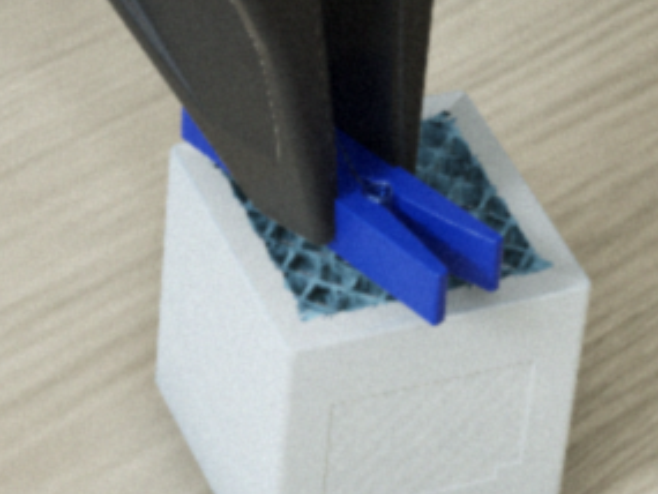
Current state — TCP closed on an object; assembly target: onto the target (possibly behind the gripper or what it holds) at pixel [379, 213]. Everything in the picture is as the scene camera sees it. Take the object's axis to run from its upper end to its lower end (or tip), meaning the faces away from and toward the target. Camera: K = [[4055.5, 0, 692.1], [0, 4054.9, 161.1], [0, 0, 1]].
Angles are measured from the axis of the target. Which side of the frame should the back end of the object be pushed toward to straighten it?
Right
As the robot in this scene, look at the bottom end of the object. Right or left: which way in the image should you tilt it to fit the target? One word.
left
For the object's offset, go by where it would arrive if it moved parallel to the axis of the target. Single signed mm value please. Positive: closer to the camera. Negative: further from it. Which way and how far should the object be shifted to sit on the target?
-6
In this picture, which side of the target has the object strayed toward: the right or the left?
It has strayed toward the left.
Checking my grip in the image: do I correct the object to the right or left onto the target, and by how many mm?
Right, 5 mm
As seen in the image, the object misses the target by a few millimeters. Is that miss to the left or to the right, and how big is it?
To the left, 5 mm
